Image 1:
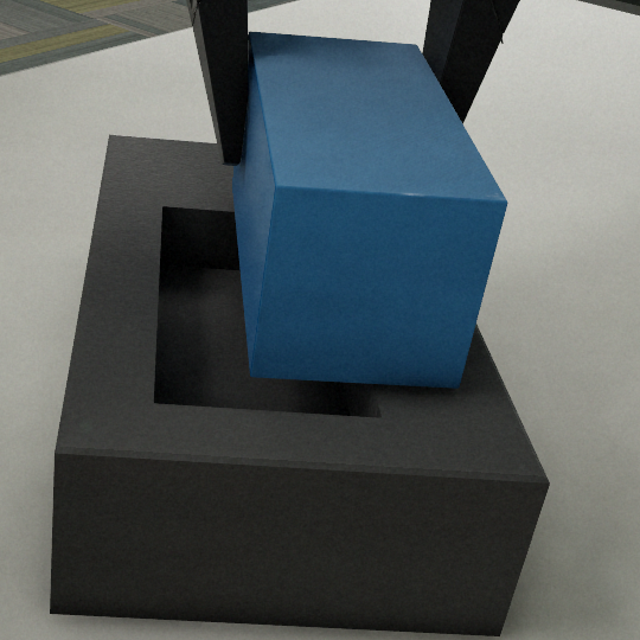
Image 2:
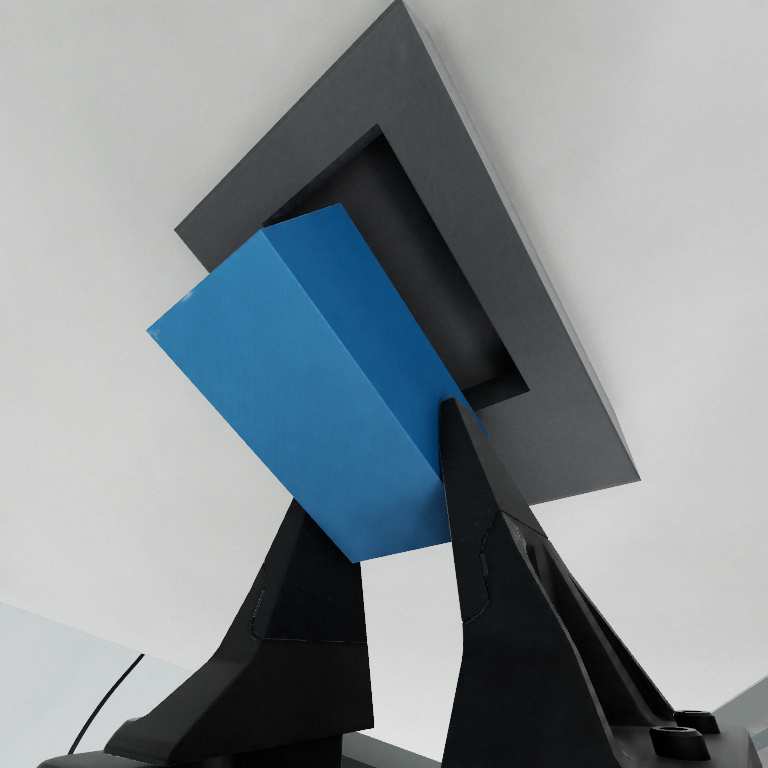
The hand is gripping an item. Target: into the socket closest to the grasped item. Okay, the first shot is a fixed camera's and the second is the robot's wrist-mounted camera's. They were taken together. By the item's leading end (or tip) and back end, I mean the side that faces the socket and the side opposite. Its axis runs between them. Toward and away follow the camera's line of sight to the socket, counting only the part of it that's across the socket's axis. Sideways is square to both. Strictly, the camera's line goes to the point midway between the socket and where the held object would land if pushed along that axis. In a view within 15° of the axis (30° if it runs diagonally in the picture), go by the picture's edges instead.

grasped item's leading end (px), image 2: (368, 358)
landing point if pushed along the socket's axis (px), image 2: (371, 354)
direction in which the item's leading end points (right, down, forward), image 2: [0.26, -0.50, 0.83]
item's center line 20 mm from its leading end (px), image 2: (346, 391)
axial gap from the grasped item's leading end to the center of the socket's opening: 3 mm
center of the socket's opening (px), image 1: (255, 296)

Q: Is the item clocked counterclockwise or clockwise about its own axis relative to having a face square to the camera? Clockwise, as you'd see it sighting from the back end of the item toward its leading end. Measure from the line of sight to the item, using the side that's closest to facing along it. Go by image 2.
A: clockwise
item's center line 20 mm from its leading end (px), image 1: (343, 191)

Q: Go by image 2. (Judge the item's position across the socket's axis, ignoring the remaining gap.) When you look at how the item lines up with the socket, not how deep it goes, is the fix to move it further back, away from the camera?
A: No

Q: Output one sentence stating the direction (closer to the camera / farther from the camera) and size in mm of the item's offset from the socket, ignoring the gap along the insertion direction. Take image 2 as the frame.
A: The item is 18 mm farther from the camera.
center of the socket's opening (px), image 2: (400, 309)
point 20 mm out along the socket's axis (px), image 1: (266, 212)
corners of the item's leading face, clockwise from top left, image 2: (244, 280), (340, 202), (488, 433), (388, 468)
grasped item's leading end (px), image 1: (329, 272)

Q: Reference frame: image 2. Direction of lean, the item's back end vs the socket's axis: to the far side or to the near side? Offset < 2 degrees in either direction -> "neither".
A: neither

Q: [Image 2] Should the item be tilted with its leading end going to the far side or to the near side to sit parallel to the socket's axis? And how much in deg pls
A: 2 degrees to the near side
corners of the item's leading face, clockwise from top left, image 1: (231, 185), (387, 195), (459, 389), (249, 378)
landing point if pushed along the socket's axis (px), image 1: (327, 283)
